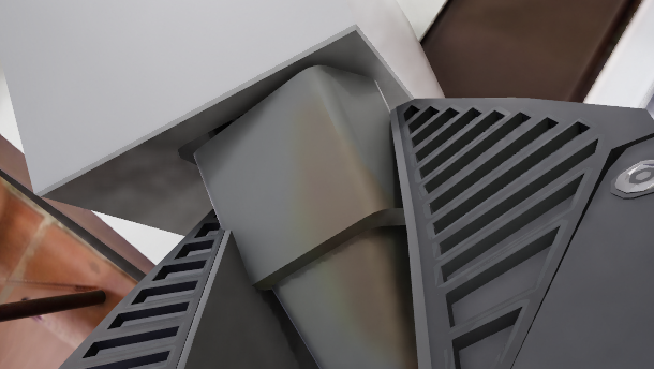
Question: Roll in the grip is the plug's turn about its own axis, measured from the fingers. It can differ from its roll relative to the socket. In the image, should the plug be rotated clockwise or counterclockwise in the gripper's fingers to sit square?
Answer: clockwise

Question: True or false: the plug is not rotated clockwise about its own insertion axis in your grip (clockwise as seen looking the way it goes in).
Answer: True

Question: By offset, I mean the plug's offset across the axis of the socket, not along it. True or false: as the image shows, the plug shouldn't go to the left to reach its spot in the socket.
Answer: False

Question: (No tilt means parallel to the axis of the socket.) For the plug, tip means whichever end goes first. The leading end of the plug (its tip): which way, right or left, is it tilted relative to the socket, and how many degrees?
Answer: Left, 3°

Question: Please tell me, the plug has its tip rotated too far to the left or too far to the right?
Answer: Too far to the left.

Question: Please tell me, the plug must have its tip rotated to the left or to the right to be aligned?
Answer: To the right.

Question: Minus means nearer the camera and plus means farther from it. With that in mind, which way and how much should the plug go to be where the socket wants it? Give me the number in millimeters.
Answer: +5 mm

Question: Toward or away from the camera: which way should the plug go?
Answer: Away from the camera

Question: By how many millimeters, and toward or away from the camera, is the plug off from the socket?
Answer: 5 mm toward the camera.

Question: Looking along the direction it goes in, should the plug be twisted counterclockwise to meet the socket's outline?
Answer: No.

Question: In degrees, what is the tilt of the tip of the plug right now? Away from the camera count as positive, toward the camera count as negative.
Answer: -2°

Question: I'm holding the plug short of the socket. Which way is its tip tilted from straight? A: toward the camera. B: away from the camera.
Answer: A
